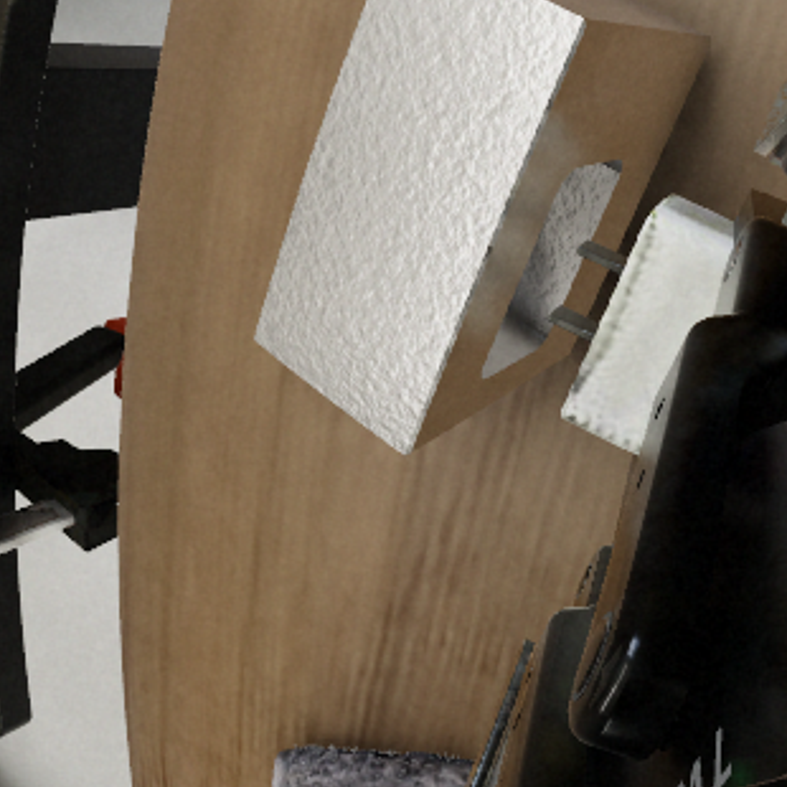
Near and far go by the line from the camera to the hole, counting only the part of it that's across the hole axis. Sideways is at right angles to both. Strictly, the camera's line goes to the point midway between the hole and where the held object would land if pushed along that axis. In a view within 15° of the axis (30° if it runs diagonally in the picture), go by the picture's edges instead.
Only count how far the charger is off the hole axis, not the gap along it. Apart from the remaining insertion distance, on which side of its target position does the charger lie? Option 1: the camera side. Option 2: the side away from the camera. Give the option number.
1
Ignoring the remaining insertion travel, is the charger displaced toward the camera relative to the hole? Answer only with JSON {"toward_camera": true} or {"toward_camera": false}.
{"toward_camera": true}
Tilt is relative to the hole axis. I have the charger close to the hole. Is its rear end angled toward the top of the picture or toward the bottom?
Top
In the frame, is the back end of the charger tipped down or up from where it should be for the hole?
up
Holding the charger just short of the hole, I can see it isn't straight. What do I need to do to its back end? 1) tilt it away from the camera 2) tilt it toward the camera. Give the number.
2
